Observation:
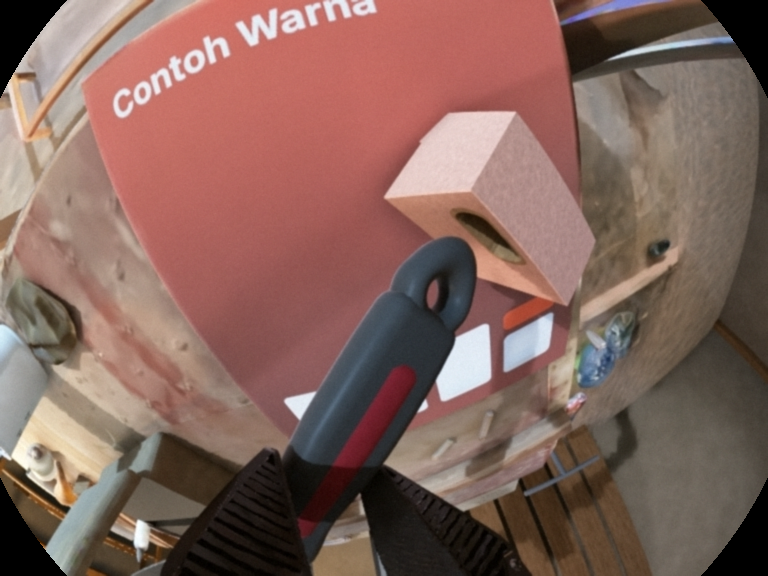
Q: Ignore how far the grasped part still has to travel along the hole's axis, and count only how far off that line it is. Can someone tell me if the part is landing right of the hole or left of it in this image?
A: It's landing left of it.
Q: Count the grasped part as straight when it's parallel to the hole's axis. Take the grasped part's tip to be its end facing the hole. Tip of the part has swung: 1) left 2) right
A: 1
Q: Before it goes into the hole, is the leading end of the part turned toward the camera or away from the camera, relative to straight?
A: away
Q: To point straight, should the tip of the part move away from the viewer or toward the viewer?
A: toward
